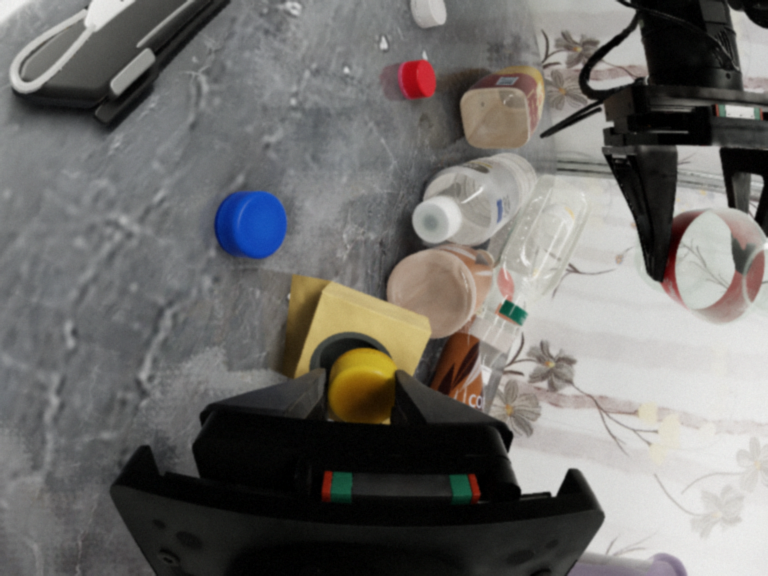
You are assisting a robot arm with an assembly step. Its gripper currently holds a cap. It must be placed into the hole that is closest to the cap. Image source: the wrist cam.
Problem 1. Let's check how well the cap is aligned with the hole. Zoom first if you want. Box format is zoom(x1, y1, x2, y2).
zoom(300, 300, 460, 460)
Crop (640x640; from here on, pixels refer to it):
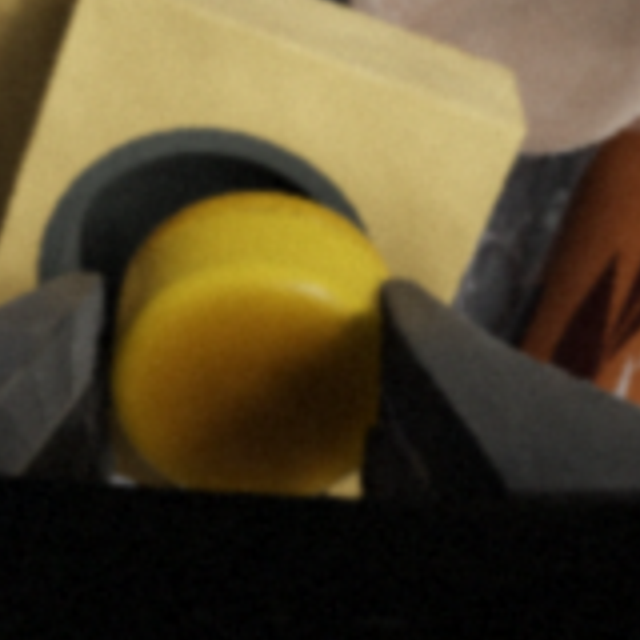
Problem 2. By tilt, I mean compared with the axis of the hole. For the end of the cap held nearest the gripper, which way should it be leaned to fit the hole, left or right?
left
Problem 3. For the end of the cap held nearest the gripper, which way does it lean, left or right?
right
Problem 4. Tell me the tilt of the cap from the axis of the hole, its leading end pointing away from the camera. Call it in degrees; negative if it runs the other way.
-6
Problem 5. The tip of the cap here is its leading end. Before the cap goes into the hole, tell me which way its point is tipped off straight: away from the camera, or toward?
Toward
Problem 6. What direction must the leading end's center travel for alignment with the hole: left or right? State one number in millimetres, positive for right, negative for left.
-6
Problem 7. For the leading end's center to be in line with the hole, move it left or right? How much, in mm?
Left, 6 mm
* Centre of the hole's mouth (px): (207, 292)
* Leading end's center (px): (258, 312)
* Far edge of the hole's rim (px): (174, 416)
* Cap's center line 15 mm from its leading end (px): (256, 390)
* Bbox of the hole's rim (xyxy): [61, 152, 356, 421]
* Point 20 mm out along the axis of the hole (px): (181, 372)
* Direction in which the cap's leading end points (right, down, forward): [-0.03, -0.32, 0.95]
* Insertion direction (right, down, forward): [0.05, -0.20, 0.98]
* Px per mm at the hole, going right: 9.0
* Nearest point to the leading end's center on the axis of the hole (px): (203, 303)
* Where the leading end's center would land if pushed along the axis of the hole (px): (261, 301)
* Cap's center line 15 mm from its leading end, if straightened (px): (244, 374)
